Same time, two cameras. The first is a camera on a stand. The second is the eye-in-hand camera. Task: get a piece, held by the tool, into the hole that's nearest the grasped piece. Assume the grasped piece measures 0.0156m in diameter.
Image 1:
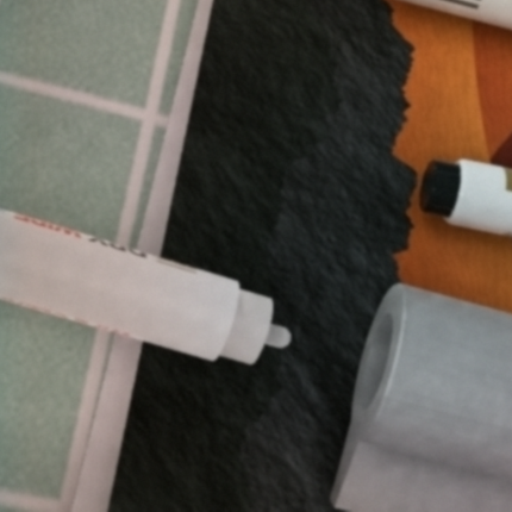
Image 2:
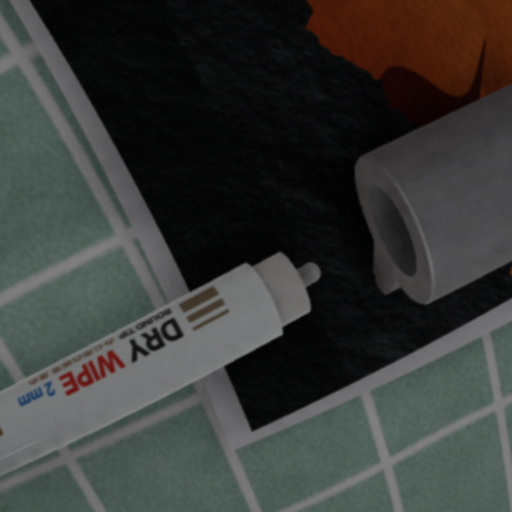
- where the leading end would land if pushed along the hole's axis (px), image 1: (376, 362)
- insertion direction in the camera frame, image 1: [0.94, 0.26, 0.21]
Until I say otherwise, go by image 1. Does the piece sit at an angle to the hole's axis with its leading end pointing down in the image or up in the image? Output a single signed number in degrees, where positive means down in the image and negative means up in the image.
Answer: +2
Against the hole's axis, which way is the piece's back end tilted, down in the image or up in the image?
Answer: up
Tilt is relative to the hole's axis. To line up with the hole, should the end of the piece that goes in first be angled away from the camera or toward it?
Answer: toward
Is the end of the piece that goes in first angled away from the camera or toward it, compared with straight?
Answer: away
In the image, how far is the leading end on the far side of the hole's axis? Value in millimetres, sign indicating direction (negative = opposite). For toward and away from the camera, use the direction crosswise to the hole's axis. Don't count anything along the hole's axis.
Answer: 0
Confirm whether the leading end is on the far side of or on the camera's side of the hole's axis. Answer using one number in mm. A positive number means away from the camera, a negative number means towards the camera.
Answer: 0
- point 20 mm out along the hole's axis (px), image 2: (307, 271)
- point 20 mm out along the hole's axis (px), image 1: (277, 335)
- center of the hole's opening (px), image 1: (376, 361)
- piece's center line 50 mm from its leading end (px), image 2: (98, 385)
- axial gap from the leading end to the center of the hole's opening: 17 mm
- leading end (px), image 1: (289, 339)
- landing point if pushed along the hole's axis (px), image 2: (392, 232)
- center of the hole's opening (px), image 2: (392, 231)
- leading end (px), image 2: (319, 268)
